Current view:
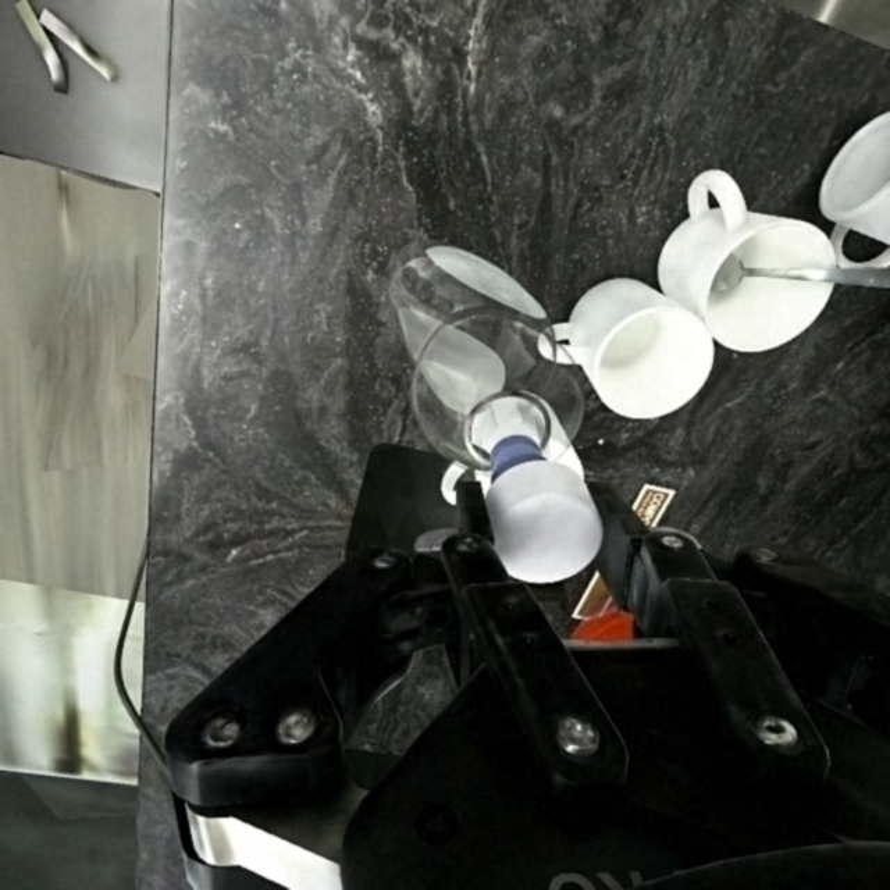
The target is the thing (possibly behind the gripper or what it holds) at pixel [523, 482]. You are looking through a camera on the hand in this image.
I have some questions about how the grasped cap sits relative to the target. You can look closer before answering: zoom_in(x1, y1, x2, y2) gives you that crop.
zoom_in(470, 370, 650, 550)
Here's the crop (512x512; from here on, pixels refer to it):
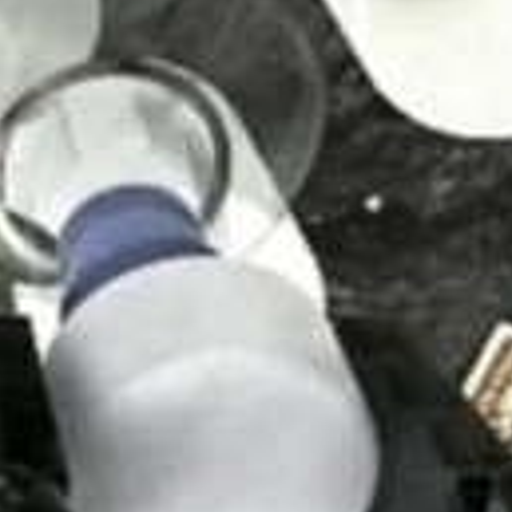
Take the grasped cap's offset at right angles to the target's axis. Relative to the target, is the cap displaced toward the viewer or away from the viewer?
Away from the viewer
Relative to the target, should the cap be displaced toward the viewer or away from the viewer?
Toward the viewer
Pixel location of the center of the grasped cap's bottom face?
(187, 382)
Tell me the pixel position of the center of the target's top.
(152, 319)
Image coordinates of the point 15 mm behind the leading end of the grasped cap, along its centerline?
(216, 472)
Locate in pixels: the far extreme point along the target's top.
(174, 391)
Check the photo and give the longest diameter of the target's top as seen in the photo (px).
189 px
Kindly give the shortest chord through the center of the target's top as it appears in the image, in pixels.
153 px
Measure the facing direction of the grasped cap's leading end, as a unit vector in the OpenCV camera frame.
[-0.05, -0.49, 0.87]
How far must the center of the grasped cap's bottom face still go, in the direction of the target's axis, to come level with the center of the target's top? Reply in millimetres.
8.4 mm
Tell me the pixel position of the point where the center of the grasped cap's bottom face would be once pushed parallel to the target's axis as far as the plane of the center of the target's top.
(173, 338)
